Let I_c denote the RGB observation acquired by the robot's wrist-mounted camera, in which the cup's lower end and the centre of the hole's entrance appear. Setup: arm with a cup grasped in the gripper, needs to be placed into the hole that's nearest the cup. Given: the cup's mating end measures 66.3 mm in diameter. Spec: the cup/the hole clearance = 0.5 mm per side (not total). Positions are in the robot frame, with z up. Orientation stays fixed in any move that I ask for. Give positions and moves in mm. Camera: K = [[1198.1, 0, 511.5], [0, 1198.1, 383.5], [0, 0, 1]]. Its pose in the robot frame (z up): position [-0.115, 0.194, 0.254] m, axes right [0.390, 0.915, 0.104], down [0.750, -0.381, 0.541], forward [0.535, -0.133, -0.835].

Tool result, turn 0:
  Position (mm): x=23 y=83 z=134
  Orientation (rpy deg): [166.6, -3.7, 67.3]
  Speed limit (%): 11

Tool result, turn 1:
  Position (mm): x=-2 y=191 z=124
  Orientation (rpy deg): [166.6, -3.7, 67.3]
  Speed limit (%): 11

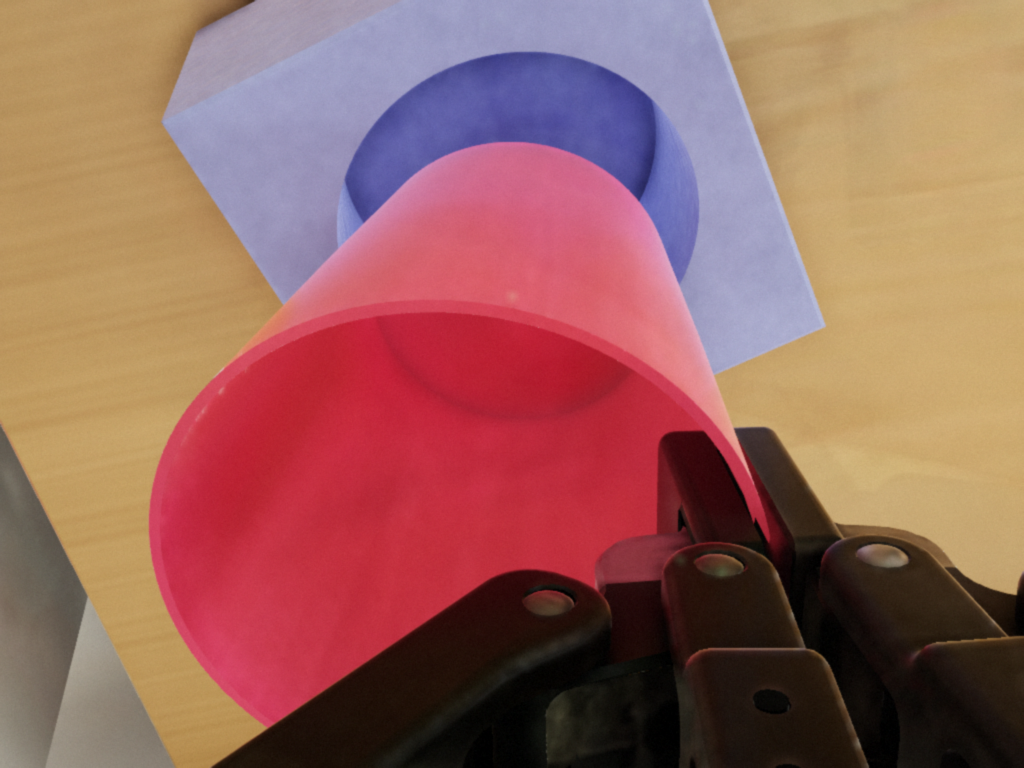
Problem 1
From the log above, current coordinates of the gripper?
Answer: x=-2 y=191 z=124
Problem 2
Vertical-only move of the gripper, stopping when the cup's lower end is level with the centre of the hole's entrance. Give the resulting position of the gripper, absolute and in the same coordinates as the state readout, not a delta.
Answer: x=-2 y=191 z=118
